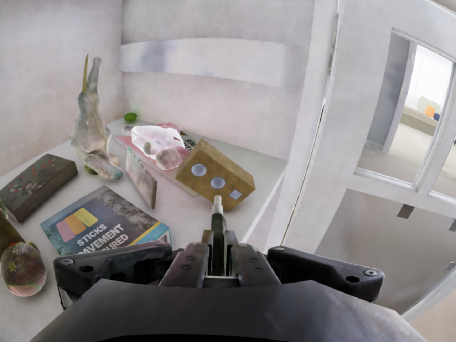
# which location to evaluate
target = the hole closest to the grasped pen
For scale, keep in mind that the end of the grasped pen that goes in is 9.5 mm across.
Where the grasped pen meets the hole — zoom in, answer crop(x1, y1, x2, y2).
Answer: crop(190, 150, 290, 250)
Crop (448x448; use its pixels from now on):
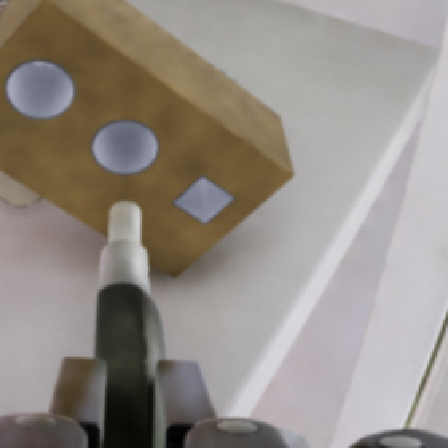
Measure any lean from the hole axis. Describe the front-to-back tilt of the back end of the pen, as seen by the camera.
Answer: Leaning away from the camera
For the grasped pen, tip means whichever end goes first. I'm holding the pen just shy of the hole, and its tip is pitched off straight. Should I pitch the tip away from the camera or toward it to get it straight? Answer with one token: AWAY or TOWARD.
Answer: AWAY
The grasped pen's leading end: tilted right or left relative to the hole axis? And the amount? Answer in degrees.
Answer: right, 0.3 degrees
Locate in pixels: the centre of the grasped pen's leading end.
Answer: [125, 210]
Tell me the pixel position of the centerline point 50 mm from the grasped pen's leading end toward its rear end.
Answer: [124, 432]
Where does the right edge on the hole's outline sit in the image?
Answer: [157, 147]
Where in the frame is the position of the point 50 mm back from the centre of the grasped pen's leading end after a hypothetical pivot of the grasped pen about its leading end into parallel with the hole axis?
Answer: [126, 411]
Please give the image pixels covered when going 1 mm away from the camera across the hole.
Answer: 3.8
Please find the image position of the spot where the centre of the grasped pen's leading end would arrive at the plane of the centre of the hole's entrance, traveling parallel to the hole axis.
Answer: [125, 148]
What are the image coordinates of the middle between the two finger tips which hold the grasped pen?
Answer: [130, 423]
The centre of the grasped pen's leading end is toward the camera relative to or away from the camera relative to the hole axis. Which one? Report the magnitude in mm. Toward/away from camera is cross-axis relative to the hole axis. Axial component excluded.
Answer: away, 0.3 mm
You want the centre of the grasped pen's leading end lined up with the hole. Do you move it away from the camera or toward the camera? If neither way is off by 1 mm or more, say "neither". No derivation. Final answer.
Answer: neither
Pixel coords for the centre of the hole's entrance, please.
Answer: [125, 147]
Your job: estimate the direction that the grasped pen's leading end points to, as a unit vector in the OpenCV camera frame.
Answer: [-0.03, -0.64, 0.77]
